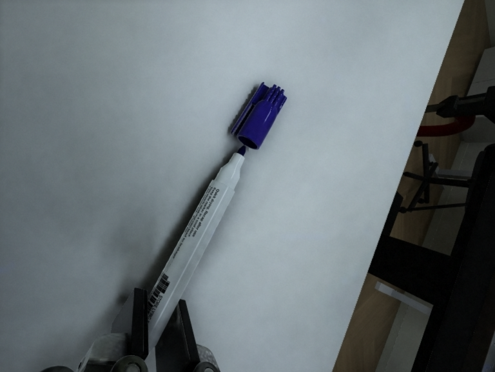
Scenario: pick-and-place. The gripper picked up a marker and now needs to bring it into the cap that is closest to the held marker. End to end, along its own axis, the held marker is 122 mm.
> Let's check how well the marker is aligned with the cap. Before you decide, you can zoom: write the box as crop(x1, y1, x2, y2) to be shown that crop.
crop(180, 80, 280, 180)
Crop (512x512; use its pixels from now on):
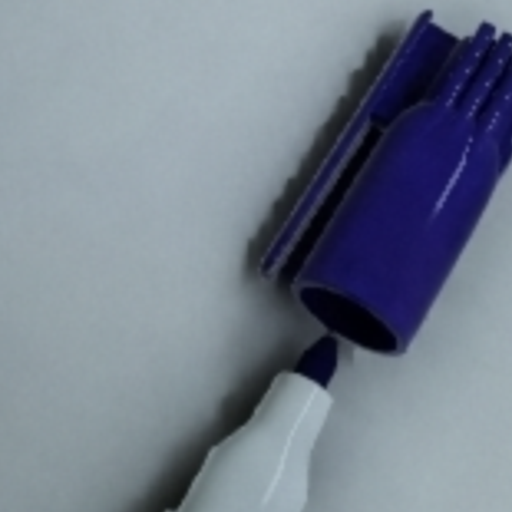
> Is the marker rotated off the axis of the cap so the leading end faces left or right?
Left
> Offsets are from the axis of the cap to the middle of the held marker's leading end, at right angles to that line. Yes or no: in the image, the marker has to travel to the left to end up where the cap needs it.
No
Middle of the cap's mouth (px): (348, 320)
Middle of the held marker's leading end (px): (333, 336)
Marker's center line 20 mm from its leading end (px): (257, 479)
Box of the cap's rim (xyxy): [300, 286, 397, 351]
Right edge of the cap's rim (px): (396, 349)
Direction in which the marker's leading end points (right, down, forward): [0.44, -0.87, 0.22]
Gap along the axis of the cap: 2.0 mm
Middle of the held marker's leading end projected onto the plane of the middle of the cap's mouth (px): (341, 322)
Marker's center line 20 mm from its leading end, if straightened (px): (250, 478)
